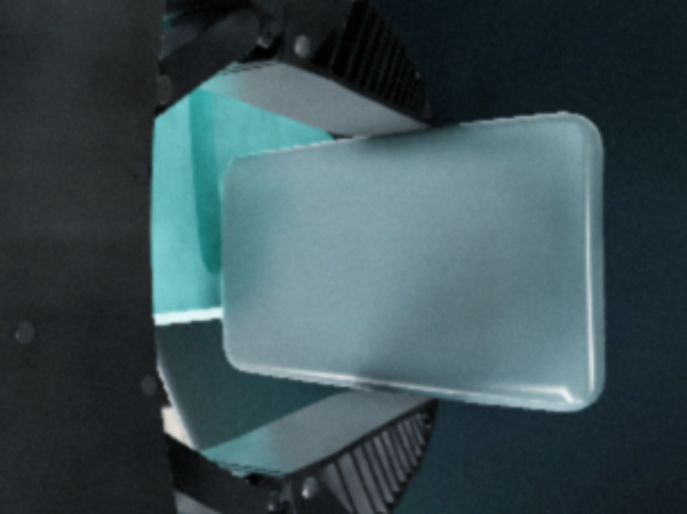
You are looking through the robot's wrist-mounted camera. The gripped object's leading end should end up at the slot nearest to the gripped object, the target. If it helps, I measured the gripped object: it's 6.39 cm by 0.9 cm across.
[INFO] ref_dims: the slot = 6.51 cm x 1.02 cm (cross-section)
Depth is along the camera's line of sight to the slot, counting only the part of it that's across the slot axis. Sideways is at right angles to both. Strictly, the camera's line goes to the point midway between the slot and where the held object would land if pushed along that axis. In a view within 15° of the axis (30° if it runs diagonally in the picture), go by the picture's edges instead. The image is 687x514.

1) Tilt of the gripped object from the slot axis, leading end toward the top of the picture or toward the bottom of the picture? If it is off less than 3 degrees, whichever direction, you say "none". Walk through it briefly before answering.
Leading end at (226, 263)
50 mm back along its center line: (331, 263)
If it were straight, that would be at (328, 224)
The difference has a component of 35.5 px toward the bottom of the picture
At about 3.76 px/mm, that's 35.5 / 3.76 = 9.4 mm
Its back end leans asin(9.4 / 50) = 11° that way, so its leading end points toward the top of the picture
So: up
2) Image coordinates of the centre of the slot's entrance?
(205, 173)
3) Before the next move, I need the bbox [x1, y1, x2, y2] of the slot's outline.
[189, 77, 225, 273]
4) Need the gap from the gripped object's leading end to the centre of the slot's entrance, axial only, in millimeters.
7.7
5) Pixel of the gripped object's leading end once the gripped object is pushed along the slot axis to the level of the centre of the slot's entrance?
(213, 268)
